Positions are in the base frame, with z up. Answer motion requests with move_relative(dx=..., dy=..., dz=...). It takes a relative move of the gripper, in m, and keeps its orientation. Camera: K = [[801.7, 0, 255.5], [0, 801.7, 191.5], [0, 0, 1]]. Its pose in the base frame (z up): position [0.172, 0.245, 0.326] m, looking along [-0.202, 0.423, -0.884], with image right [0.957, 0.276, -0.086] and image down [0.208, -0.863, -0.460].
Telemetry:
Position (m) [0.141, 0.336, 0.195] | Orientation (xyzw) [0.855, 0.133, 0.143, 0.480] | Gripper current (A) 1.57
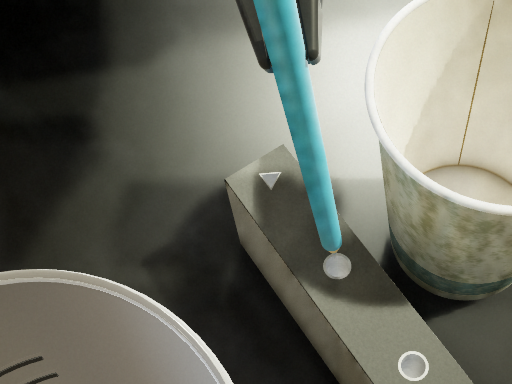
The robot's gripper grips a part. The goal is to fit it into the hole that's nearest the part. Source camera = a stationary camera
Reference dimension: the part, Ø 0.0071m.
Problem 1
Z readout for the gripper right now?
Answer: 0.195 m
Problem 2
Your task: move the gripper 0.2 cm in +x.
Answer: move_relative(dx=0.002, dy=0.000, dz=0.000)
